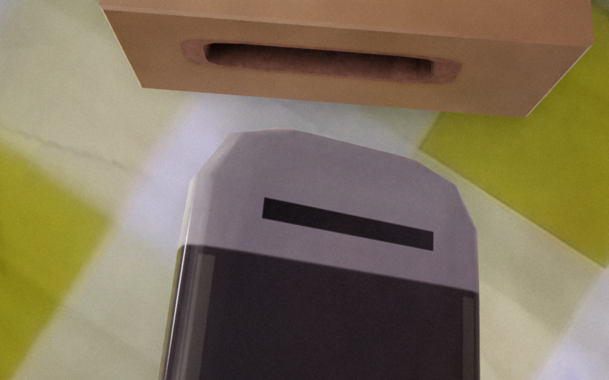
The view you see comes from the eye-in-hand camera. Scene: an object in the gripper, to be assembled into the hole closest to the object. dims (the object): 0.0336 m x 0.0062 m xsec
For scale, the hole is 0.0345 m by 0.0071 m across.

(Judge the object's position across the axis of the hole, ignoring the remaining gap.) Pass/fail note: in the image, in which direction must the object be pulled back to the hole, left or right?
Left
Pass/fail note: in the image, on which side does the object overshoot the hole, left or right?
Right
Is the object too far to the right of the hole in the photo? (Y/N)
Y
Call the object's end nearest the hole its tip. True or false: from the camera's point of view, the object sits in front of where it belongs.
True
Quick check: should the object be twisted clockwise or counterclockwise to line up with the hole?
counterclockwise
